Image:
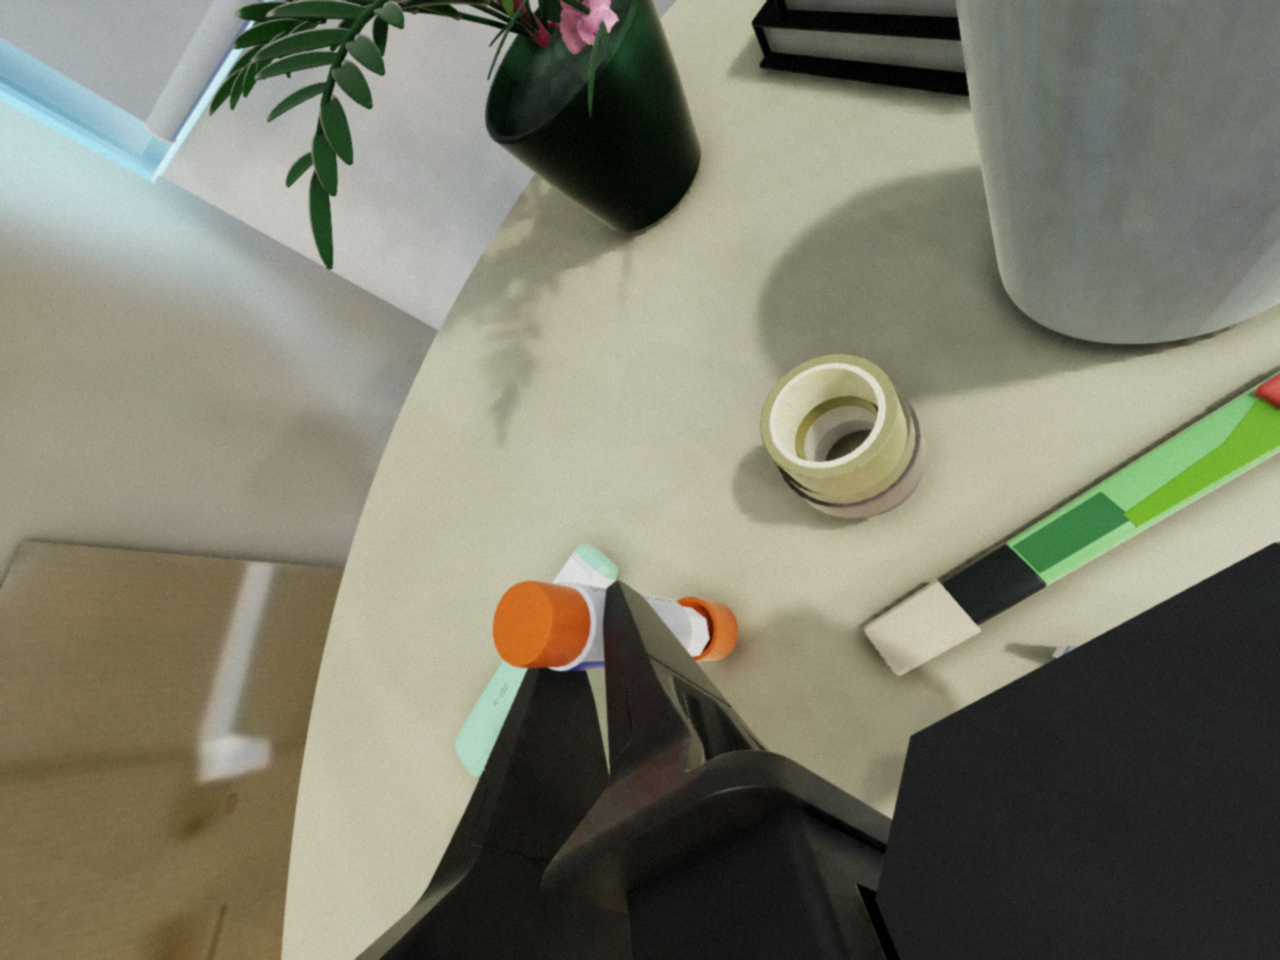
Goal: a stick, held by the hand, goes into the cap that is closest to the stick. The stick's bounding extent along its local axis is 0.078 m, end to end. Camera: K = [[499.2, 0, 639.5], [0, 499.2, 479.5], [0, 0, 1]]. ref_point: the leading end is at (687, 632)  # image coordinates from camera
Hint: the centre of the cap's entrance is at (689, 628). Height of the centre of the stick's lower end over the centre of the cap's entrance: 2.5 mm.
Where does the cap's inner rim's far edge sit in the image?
(666, 627)
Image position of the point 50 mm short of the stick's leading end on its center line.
(598, 627)
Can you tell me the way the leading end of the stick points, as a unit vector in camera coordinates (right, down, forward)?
[0.54, 0.27, 0.80]
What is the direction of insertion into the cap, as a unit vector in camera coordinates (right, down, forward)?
[0.55, 0.27, 0.79]
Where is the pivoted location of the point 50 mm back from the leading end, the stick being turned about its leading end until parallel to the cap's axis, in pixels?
(596, 627)
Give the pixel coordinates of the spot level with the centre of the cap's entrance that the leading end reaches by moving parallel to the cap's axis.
(690, 633)
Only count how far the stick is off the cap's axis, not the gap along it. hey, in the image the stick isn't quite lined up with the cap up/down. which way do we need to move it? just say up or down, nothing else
up
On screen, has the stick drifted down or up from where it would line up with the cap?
Down
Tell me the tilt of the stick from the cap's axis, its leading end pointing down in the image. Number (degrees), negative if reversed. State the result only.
0
